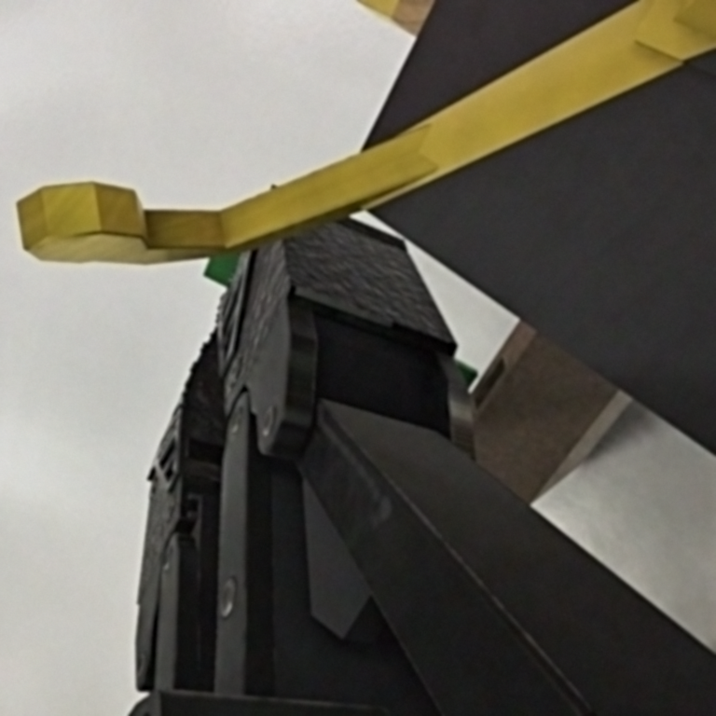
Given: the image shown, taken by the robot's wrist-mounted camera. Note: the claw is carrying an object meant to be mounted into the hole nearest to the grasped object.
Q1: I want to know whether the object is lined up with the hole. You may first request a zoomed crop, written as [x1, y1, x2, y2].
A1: [410, 320, 540, 450]
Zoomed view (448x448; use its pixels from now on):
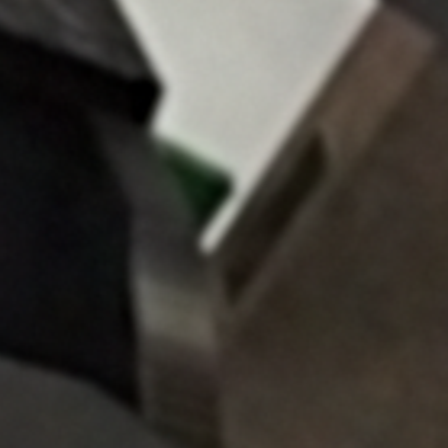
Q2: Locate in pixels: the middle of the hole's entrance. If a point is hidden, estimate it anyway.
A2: (273, 220)
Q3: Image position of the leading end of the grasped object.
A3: (205, 230)
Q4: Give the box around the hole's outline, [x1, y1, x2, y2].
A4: [218, 123, 332, 318]
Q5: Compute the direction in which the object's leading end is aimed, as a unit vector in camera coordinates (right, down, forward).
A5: [0.89, 0.45, 0.09]
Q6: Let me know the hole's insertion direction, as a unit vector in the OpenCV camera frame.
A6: [0.88, 0.47, 0.09]
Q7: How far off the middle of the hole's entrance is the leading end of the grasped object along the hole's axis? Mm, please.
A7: 1.6 mm
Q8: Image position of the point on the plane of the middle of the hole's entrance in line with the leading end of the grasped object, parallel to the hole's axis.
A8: (222, 239)
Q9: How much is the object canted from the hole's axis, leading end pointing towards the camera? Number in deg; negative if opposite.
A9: -0.5
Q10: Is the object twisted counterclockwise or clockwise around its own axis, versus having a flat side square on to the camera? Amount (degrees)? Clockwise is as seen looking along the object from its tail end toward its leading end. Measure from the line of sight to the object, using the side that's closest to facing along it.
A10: 24.1° clockwise
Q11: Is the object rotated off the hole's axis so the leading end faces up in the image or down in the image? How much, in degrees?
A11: 0.7° up
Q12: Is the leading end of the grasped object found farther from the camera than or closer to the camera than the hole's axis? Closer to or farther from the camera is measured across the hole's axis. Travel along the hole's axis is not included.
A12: Farther
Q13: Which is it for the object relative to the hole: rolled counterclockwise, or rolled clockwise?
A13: Clockwise
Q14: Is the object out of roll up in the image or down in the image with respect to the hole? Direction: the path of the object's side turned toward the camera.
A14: Down
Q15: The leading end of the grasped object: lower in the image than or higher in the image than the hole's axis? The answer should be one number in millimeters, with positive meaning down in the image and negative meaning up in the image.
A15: 3.1
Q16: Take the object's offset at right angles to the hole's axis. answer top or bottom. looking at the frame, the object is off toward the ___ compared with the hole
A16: bottom
